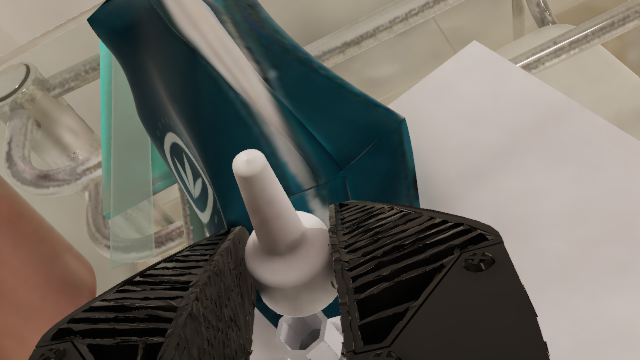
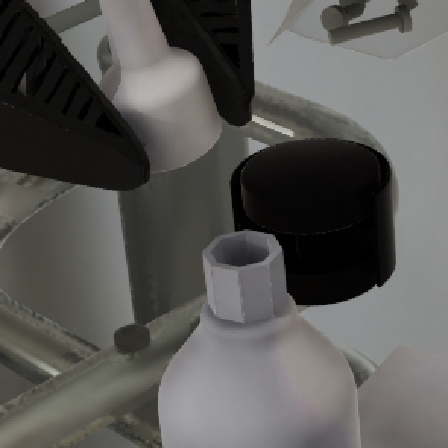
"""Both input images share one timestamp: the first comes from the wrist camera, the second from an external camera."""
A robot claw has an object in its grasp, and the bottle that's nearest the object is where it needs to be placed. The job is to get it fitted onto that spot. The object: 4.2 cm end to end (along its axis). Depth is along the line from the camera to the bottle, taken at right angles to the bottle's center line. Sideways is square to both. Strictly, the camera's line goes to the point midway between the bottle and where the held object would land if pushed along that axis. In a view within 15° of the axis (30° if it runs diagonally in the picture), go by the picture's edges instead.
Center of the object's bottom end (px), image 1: [302, 279]
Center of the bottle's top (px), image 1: [301, 329]
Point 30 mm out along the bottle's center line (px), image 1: [247, 271]
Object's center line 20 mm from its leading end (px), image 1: [279, 229]
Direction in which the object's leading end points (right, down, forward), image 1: [0.21, 0.61, 0.76]
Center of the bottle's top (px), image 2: [242, 250]
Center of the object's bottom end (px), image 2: [169, 143]
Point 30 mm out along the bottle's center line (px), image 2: [227, 102]
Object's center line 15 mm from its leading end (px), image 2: [146, 71]
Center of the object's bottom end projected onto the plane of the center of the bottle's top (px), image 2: [184, 264]
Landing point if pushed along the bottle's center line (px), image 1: [341, 327]

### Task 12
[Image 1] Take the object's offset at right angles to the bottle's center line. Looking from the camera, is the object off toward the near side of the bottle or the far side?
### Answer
Near side

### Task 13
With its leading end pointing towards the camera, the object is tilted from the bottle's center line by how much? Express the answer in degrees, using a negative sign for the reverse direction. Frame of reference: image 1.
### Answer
-6

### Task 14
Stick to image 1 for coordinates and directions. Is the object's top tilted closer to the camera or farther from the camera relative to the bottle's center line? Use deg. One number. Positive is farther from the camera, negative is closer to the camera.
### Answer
-6

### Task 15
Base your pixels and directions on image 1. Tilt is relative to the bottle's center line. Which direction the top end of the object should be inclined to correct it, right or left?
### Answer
It should be inclined to the left.

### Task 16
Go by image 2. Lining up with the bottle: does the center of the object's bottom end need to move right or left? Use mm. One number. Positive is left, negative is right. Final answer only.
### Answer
-10.8

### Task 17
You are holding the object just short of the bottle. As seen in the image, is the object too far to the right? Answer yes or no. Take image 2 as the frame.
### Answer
No
